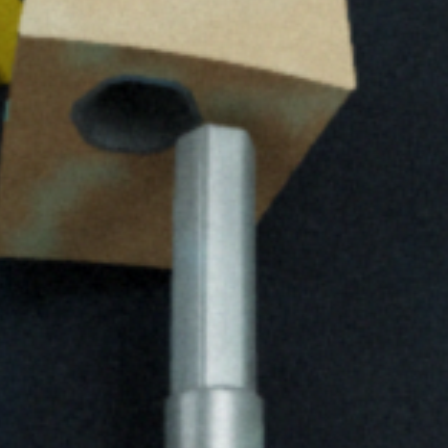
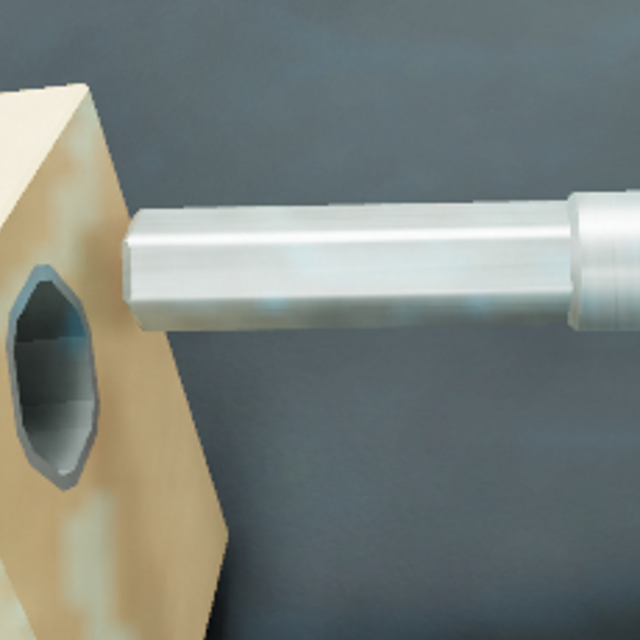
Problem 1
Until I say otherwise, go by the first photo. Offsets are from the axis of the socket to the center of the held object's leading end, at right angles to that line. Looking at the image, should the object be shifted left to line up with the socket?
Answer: Yes

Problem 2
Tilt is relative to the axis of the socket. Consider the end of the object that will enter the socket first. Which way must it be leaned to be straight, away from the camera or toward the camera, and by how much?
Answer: Away from the camera, 6.6°
